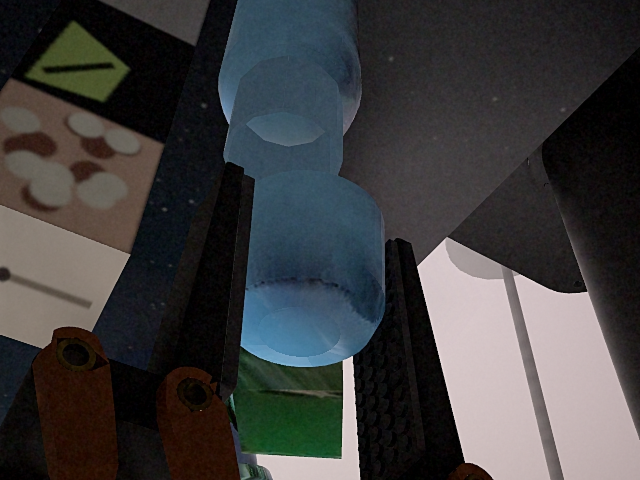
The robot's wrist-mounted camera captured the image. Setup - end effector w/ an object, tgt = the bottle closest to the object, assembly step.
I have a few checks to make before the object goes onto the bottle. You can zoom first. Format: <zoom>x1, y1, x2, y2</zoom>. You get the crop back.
<zoom>190, 90, 530, 430</zoom>
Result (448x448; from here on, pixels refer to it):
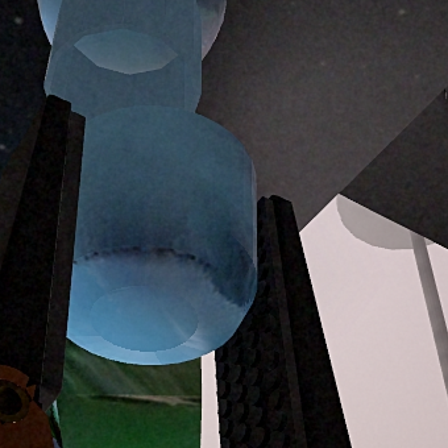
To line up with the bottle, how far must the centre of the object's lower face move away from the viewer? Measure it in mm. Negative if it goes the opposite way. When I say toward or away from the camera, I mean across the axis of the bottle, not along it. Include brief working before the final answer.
Leading end at (154, 182), bottle at (122, 91)
Gap along the axis ≈ 26.5 mm
Pushed straight on, it lands at (158, 101)
Its miss has a component of 7.4 px away from the viewer
Scale that way ≈ 3.92 px/mm
Offset = 7.4 / 3.92 = 1.9 mm
Answer: -1.9
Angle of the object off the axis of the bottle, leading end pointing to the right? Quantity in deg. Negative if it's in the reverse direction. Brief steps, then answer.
Leading end at (154, 182)
30 mm back along its center line: (145, 308)
If it were straight, that would be at (148, 297)
The difference has a component of 2.5 px to the left
At about 5.94 px/mm, that's 2.5 / 5.94 = 0.4 mm
Its rear end leans asin(0.4 / 30) = 1° that way, so its leading end points to the right
Answer: 1
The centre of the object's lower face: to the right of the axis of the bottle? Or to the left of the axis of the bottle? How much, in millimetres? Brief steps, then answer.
Leading end at (154, 182), bottle at (122, 91)
Gap along the axis ≈ 26.5 mm
Pushed straight on, it lands at (158, 101)
Its miss has a component of 37.0 px to the right
Scale that way ≈ 4.78 px/mm
Offset = 37.0 / 4.78 = 7.7 mm
Answer: right, 7.7 mm
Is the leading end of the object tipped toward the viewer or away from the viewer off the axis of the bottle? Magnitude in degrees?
toward, 5°
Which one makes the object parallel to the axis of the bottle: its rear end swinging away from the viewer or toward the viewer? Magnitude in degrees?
toward, 5°
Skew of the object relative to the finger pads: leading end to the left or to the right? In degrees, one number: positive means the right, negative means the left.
0
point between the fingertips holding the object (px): (149, 191)
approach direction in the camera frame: [0.02, -0.65, 0.76]
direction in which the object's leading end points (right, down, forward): [0.04, -0.72, 0.69]
